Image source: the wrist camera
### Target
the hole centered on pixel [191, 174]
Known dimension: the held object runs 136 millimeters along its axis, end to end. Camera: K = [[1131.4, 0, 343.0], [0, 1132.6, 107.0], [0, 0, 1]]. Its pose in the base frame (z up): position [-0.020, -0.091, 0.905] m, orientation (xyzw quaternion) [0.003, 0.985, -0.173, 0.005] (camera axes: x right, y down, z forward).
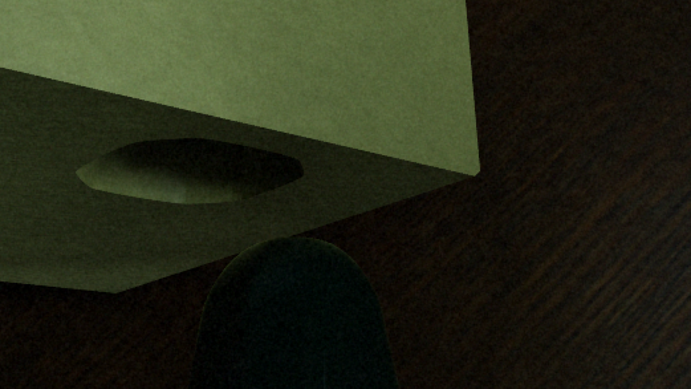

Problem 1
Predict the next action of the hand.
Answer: Move the held object 9.3 mm to the left and 12.1 mm further from the camera. Then guide it straight in.

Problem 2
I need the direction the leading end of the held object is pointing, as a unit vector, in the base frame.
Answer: [0.03, -1.00, 0.01]

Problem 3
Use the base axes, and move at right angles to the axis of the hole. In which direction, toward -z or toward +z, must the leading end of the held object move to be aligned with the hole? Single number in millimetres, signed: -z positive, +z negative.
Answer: 11.1

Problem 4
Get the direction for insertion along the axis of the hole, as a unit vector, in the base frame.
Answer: [0.04, -1.00, 0.00]

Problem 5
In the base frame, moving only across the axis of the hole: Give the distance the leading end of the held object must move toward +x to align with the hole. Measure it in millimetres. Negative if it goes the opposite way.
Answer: 10.4

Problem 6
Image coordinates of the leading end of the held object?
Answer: [291, 240]

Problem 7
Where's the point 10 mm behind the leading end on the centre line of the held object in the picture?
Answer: [293, 356]

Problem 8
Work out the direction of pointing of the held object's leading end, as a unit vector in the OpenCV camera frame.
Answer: [-0.03, -0.94, 0.33]

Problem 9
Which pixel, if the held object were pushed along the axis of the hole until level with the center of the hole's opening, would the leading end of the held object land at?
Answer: [288, 134]

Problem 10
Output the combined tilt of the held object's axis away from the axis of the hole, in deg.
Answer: 1
